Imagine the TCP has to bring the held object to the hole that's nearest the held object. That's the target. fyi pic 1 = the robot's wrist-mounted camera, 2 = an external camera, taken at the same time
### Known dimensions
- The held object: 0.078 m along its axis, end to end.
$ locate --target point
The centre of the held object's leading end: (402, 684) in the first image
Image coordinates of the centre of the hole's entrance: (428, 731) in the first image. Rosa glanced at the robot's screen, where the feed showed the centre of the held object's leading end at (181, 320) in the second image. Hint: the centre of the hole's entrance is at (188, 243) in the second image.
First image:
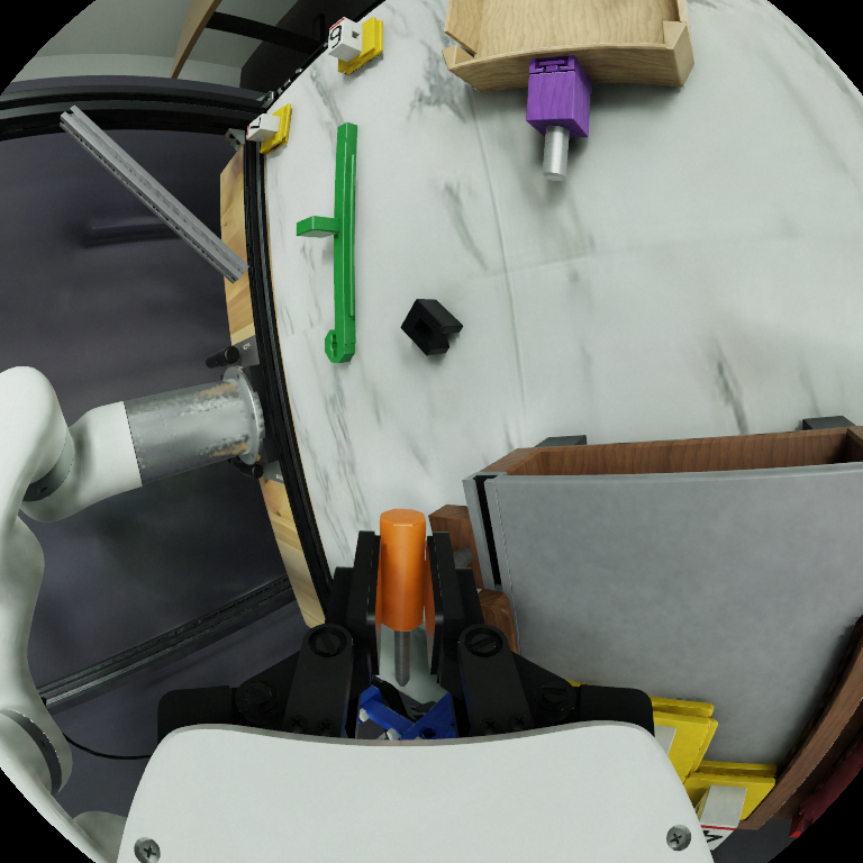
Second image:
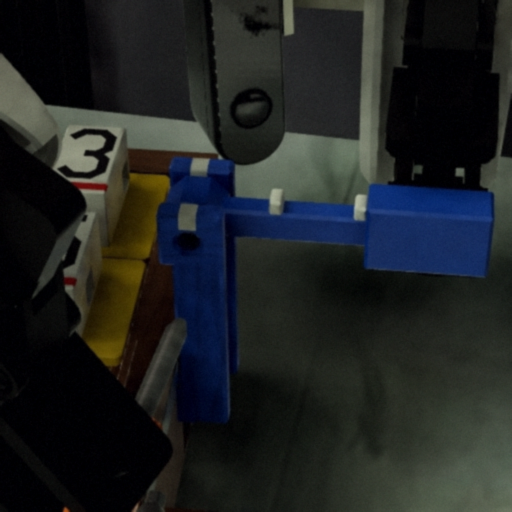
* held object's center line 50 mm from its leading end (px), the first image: (402, 587)
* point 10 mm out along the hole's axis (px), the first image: (423, 719)
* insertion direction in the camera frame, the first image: [0.20, 0.97, 0.14]
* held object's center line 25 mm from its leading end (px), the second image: (150, 393)
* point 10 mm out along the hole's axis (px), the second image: (182, 265)
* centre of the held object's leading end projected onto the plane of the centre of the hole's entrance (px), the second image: (200, 241)
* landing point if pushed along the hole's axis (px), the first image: (420, 730)

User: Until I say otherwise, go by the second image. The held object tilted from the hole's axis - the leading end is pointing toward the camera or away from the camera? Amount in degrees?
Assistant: toward, 11°

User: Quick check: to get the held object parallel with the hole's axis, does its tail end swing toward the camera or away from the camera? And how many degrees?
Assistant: toward, 11°

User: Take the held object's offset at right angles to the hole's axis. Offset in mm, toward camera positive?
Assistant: 2.1 mm

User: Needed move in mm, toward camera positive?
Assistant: -2.1 mm

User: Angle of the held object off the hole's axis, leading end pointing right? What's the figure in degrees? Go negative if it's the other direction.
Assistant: 7

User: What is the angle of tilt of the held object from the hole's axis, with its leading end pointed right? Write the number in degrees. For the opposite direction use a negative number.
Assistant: 7

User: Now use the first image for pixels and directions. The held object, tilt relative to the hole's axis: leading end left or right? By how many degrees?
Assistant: left, 13°

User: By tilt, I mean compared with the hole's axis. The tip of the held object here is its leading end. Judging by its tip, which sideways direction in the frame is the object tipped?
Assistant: Left
